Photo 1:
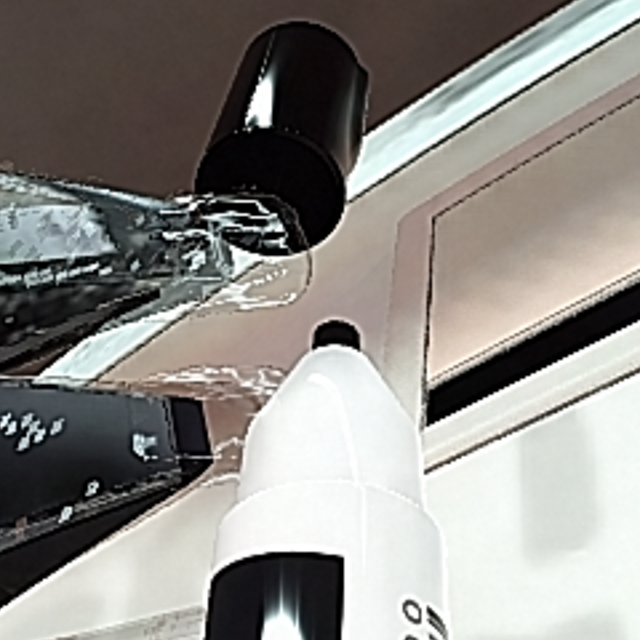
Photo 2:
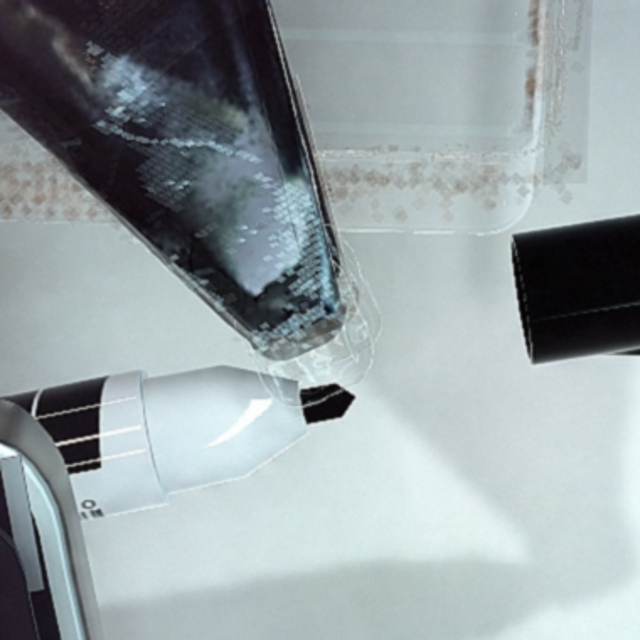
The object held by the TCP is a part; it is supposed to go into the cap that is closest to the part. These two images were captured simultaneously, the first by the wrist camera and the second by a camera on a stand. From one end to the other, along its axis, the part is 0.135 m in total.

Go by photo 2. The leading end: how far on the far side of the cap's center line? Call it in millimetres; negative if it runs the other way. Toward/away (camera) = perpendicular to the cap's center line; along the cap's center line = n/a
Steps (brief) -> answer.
Photo 2: leading end at x=355, y=396, cap at x=521, y=299
Photo 1: leading end at x=336, y=322, cap at x=269, y=194
Let g be the gap along the axis, d the offset away from photo 2's camera, and s the offset downward in photo 2
s ≈ 7.8 mm
In photo 2 it looks 20.1 mm out along the axis: 1.0 g + 0.06 d = 20.1
In photo 1 it looks 8.9 mm out along the axis: 0.51 g + 0.79 d - 0.35 s = 8.9
Solving: g = 20.0 mm, d = 1.8 mm
Answer: +1.8
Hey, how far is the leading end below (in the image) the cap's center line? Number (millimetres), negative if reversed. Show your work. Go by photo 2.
Leading end at x=355, y=396, cap at x=521, y=299
Gap along the axis ≈ 20.0 mm
Pushed straight in, it lands at x=531, y=368
Its miss has a component of 69.6 px toward the bottom of the picture
Scale that way ≈ 8.87 px/mm
Offset = 69.6 / 8.87 = 7.8 mm
Answer: +7.8
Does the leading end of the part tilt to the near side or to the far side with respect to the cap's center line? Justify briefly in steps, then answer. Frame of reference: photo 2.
If it were straight, the part would be seen about 89° from end-on
It's seen about 95° from end-on
Its back end leans 95 - 89 = 6° to the far side, so its leading end points to the near side
Answer: Near side
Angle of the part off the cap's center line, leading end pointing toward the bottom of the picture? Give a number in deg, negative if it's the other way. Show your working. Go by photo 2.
Leading end at x=355, y=396
30 mm back along its center line: x=96, y=448
If it were straight, that would be at x=92, y=438
The difference has a component of 10.3 px toward the bottom of the picture
At about 8.87 px/mm, that's 10.3 / 8.87 = 1.2 mm
Its back end leans asin(1.2 / 30) = 2° that way, so its leading end points toward the top of the picture
Answer: -2
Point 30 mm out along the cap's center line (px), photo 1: x=221, y=389
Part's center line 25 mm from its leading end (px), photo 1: x=329, y=575
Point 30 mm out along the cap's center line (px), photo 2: x=257, y=341
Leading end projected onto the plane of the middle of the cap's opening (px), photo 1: x=351, y=202
